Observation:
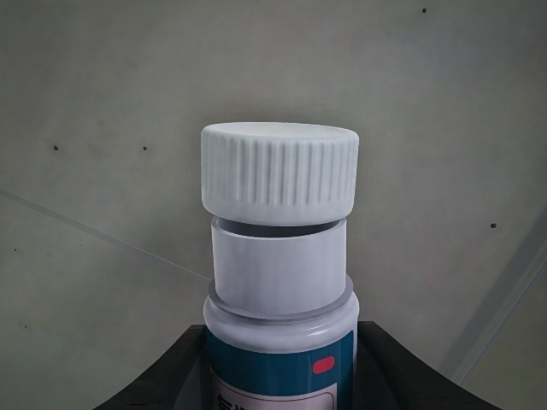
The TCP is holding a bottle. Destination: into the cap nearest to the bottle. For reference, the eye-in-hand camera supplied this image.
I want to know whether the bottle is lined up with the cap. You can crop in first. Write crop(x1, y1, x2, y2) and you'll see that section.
crop(130, 50, 460, 380)
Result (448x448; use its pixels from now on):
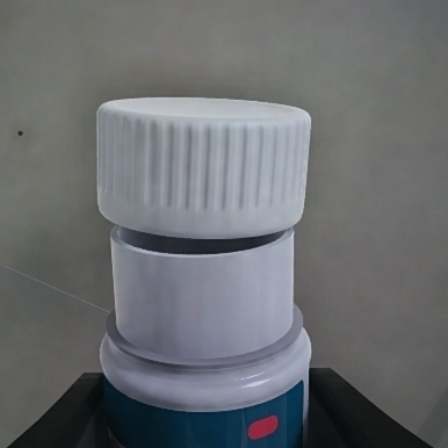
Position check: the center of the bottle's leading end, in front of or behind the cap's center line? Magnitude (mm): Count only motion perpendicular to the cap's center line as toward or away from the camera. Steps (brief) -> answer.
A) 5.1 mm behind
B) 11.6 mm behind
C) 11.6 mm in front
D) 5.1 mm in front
Leading end at (201, 227), cap at (200, 208)
Gap along the axis ≈ 2.0 mm
Pushed straight in, it lands at (202, 216)
Its miss has a component of 7.9 px toward the viewer
Scale that way ≈ 1.55 px/mm
Offset = 7.9 / 1.55 = 5.1 mm
Answer: D
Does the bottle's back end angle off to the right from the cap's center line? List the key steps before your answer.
Leading end at (201, 227)
30 mm back along its center line: (206, 384)
If it were straight, that would be at (195, 383)
The difference has a component of 10.6 px to the right
At about 5.47 px/mm, that's 10.6 / 5.47 = 1.9 mm
Its back end leans asin(1.9 / 30) = 4° that way, so its leading end points to the left
Answer: yes
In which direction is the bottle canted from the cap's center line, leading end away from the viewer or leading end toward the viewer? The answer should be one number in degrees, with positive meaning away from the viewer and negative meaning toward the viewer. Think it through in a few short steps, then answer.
Leading end at (201, 227)
30 mm back along its center line: (206, 384)
If it were straight, that would be at (195, 383)
The difference has a component of 0.9 px toward the viewer
At about 2.98 px/mm, that's 0.9 / 2.98 = 0.3 mm
Its back end leans asin(0.3 / 30) = 1° that way, so its leading end points away from the viewer
Answer: +1
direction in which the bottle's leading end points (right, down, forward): [-0.03, -0.97, -0.25]
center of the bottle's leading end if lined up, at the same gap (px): (199, 218)
